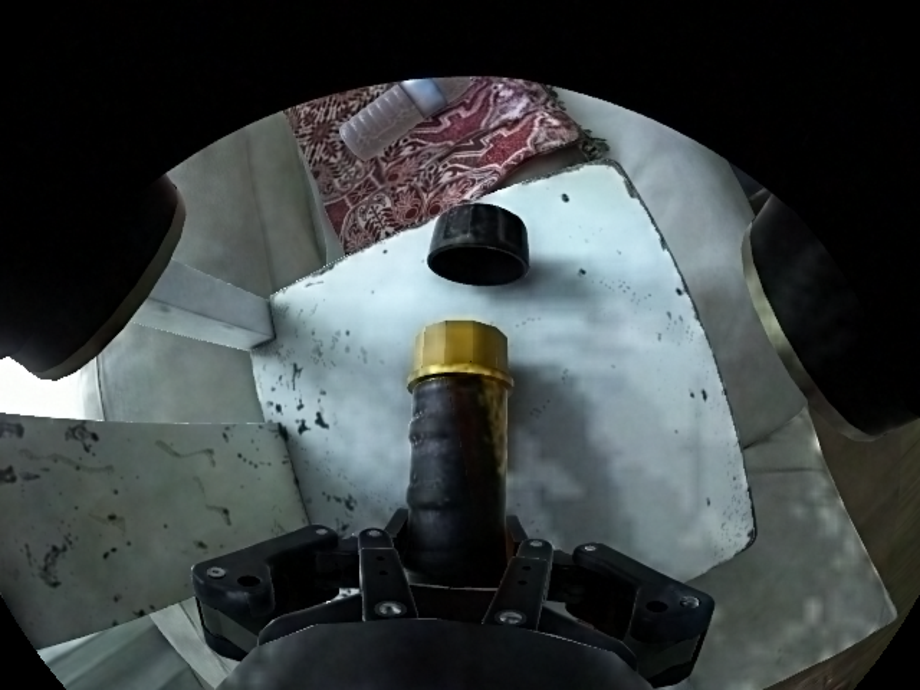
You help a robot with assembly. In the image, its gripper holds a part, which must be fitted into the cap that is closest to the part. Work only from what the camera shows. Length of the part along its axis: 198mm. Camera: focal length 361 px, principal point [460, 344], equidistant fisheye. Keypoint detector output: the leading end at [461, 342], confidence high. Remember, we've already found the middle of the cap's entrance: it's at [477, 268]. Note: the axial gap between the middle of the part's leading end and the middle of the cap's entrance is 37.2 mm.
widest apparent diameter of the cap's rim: 93 px
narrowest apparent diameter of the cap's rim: 37 px
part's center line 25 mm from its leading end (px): [460, 389]
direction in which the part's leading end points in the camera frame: [0.02, -0.90, 0.43]
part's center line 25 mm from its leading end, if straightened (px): [457, 392]
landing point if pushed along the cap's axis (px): [467, 273]
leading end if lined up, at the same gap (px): [471, 339]

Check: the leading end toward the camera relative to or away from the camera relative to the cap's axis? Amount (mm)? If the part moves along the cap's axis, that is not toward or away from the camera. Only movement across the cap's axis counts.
8.6 mm away

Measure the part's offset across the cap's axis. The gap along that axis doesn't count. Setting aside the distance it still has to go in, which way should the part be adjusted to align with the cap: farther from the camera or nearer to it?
Nearer

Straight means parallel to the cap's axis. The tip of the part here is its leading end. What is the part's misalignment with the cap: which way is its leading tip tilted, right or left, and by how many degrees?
Left, 3.5 degrees

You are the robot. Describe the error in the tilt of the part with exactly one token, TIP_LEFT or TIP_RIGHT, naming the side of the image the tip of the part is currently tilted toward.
TIP_LEFT

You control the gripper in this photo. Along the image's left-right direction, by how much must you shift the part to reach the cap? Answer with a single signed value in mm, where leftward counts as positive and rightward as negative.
-4.8 mm

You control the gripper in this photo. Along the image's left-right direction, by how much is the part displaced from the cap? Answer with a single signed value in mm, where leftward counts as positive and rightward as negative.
+4.8 mm

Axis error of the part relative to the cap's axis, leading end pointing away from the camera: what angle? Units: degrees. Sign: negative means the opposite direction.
+14.4

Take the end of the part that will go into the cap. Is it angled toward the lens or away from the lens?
Away from the lens
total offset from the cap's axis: 9.8 mm
